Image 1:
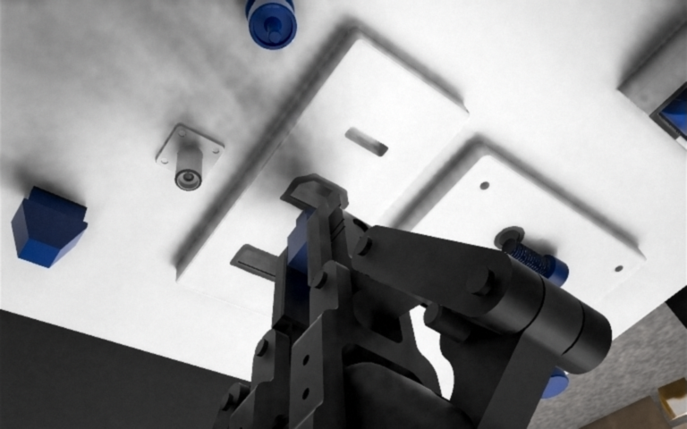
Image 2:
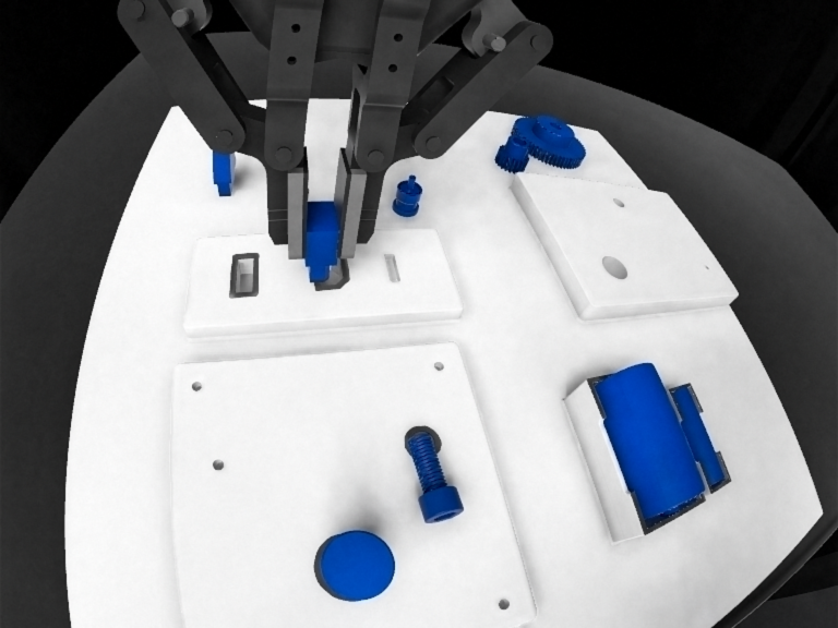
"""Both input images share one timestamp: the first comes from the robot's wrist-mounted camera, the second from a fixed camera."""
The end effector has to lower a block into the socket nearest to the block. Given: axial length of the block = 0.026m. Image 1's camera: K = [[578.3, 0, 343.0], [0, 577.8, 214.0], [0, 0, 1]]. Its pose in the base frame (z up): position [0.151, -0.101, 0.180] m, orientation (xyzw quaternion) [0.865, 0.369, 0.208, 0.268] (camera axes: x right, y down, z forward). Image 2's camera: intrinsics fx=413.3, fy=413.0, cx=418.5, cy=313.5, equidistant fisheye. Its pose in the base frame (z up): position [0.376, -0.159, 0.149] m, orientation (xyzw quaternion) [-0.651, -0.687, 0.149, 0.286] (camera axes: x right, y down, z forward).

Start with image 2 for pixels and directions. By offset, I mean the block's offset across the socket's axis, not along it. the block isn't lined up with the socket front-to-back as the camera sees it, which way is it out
forward, toward the camera
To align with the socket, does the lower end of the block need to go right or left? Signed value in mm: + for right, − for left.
5.4
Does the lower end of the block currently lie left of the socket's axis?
Yes
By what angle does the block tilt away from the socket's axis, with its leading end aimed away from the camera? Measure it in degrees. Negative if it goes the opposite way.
-8
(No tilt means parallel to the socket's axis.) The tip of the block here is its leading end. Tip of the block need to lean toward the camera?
No
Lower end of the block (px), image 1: (321, 222)
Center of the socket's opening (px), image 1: (318, 197)
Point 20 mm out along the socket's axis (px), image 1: (326, 233)
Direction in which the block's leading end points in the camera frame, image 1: [-0.07, -0.54, 0.84]
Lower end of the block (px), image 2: (317, 269)
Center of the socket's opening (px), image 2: (330, 268)
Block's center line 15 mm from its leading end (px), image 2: (319, 239)
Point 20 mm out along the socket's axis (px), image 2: (332, 235)
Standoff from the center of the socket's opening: 5.1 mm
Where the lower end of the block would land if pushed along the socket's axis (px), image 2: (317, 277)
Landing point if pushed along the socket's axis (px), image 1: (319, 213)
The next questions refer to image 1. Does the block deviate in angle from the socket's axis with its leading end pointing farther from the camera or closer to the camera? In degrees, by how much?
7 degrees farther
